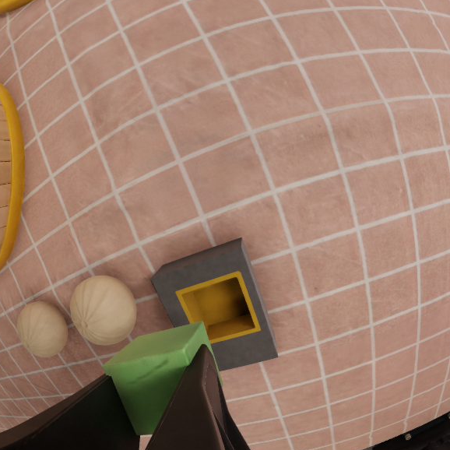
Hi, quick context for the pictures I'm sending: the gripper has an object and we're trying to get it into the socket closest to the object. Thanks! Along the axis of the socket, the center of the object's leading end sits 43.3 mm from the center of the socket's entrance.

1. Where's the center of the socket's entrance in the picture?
[218, 311]
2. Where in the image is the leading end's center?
[180, 361]
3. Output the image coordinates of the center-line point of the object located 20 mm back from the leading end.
[169, 382]
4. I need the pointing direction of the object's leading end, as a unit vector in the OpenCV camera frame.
[0.12, -0.20, 0.97]
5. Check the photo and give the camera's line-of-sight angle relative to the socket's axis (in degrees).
28.9
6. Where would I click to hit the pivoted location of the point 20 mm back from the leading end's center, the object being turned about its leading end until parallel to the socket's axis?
[170, 390]
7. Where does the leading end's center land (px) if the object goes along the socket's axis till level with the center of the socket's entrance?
[195, 317]
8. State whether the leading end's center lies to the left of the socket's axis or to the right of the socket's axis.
Left
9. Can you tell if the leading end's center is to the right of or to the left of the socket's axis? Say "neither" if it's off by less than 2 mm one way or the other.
Left
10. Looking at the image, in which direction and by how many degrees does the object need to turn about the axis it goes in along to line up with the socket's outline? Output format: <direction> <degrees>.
counterclockwise 3.2
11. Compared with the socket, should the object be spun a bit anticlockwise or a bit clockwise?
anticlockwise
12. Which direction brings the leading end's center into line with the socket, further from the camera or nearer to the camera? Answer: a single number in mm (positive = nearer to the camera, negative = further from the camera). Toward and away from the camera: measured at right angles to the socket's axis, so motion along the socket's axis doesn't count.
8.4
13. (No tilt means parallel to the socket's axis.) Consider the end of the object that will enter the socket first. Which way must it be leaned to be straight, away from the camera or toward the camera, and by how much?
Toward the camera, 12.1°
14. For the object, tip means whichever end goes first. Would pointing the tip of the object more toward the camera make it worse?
No
